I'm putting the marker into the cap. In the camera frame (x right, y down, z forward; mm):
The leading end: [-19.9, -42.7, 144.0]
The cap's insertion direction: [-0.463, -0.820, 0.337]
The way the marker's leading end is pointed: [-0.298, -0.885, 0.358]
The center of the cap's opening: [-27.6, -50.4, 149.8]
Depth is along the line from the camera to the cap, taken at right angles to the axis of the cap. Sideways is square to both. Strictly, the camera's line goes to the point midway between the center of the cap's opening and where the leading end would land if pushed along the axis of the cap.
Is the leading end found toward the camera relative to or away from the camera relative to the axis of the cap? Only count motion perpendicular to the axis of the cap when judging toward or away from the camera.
Toward
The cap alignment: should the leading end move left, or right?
Left
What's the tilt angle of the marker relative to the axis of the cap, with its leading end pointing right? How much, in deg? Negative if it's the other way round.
10
